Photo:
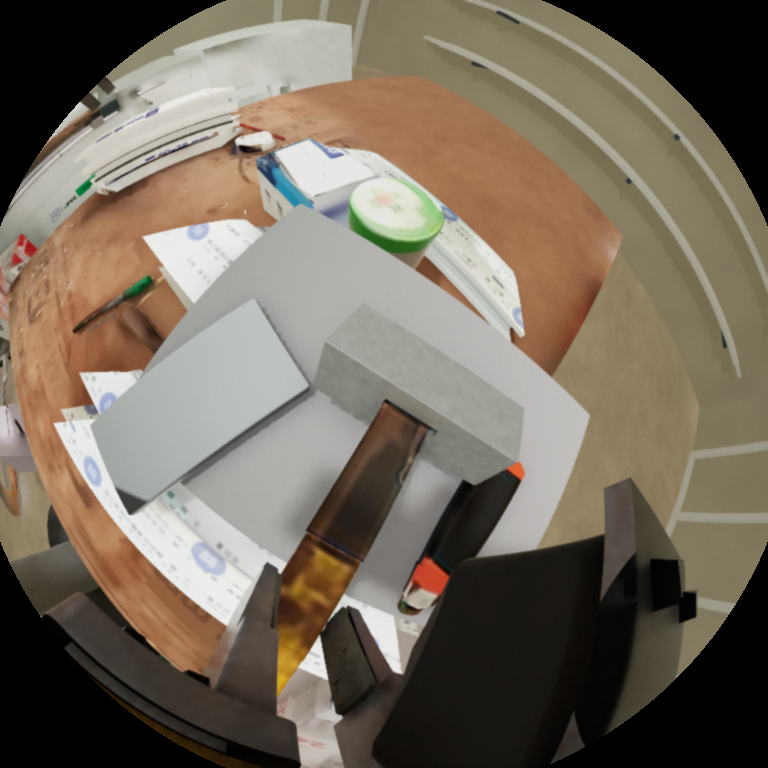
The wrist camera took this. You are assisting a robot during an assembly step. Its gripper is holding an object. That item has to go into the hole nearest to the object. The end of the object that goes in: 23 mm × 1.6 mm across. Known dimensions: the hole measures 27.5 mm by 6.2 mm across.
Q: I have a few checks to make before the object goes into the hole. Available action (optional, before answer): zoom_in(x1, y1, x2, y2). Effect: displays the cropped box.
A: zoom_in(290, 340, 550, 600)
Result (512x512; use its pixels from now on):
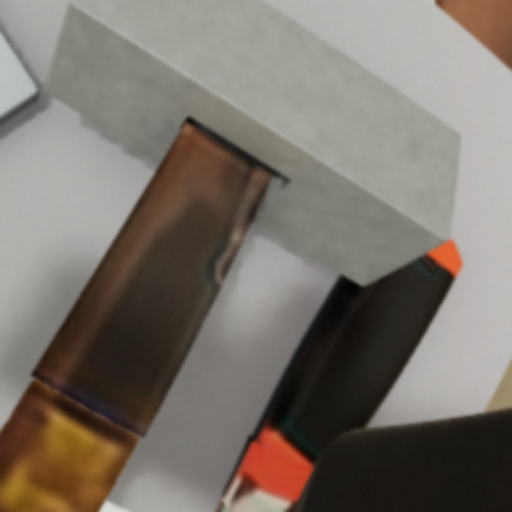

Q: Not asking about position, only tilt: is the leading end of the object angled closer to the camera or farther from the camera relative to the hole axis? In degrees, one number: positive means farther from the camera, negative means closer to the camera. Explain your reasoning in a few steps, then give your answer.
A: If it were straight, the object would be seen about 52° from end-on
It's seen about 56° from end-on
Its tail end leans 56 - 52 = 4° farther from the camera, so its leading end points closer to the camera
=> -4

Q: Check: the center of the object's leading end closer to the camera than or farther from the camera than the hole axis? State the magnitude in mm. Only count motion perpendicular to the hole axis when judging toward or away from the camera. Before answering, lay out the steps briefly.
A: Leading end at [229, 150], hole at [235, 155]
Gap along the axis ≈ 0.8 mm
Pushed straight in, it lands at [230, 147]
Its miss has a component of 4.5 px closer to the camera
Scale that way ≈ 2.78 px/mm
Offset = 4.5 / 2.78 = 1.6 mm
=> closer, 1.6 mm

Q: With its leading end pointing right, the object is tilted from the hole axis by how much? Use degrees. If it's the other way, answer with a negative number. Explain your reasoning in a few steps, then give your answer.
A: Leading end at [229, 150]
50 mm back along its center line: [120, 350]
If it were straight, that would be at [126, 347]
The difference has a component of 4.6 px left
At about 5.61 px/mm, that's 4.6 / 5.61 = 0.8 mm
Its tail end leans asin(0.8 / 50) = 1° that way, so its leading end points right
=> +1

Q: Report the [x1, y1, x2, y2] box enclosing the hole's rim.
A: [178, 115, 292, 192]

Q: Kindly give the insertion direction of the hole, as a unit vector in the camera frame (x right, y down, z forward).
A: [0.40, -0.63, 0.67]

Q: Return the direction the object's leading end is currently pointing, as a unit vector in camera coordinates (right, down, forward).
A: [0.43, -0.67, 0.60]

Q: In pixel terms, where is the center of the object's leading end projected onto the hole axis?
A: [233, 157]
